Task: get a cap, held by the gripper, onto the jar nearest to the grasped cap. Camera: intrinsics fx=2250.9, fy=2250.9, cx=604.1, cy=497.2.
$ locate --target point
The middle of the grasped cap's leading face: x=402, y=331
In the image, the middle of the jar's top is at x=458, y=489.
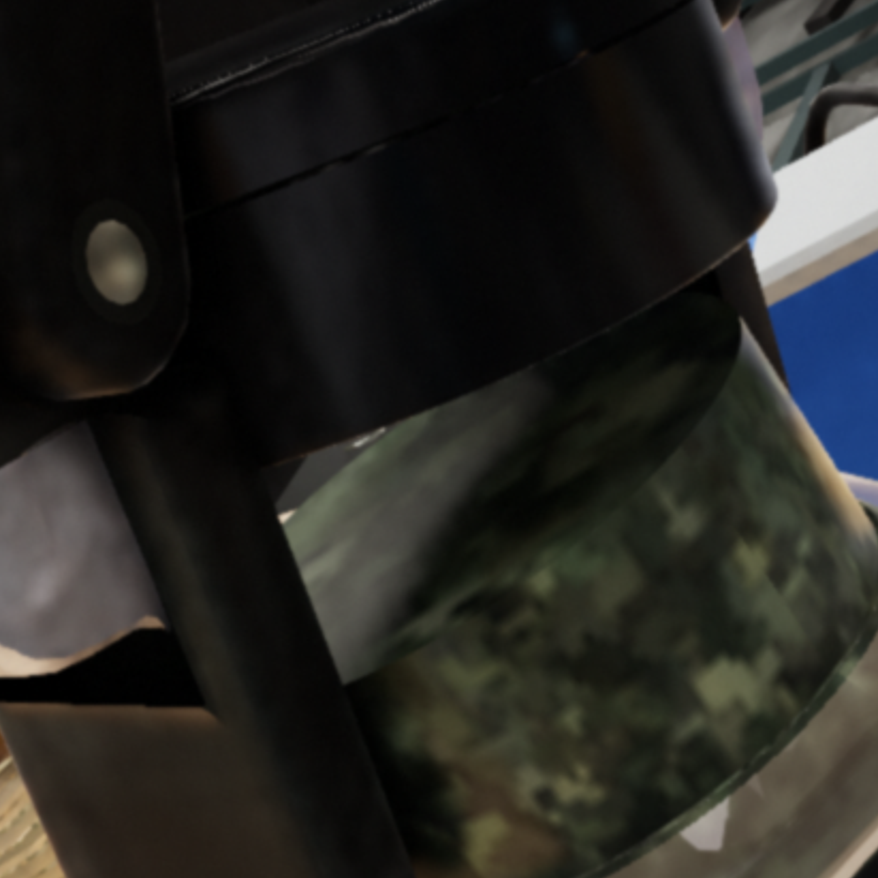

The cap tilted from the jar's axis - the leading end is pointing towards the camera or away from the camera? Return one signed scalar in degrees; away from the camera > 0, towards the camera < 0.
-3
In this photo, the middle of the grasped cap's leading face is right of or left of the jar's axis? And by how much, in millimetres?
right, 2.8 mm
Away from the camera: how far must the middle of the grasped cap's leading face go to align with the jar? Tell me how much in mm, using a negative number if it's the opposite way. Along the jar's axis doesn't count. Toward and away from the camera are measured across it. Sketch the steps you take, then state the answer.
Leading end at x=402, y=331, jar at x=458, y=489
Gap along the axis ≈ 9.8 mm
Pushed straight on, it lands at x=488, y=454
Its miss has a component of 10.9 px away from the camera
Scale that way ≈ 4.7 px/mm
Offset = 10.9 / 4.7 = 2.3 mm
Final answer: -2.3
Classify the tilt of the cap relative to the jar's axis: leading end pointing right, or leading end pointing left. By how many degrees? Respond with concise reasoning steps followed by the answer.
Leading end at x=402, y=331
10 mm back along its center line: x=341, y=181
If it were straight, that would be at x=310, y=200
The difference has a component of 36.3 px right
At about 16.38 px/mm, that's 36.3 / 16.38 = 2.2 mm
Its back end leans asin(2.2 / 10) = 13° that way, so its leading end points left
Final answer: left, 13°
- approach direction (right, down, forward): [0.53, 0.78, 0.34]
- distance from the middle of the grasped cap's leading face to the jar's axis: 3.6 mm
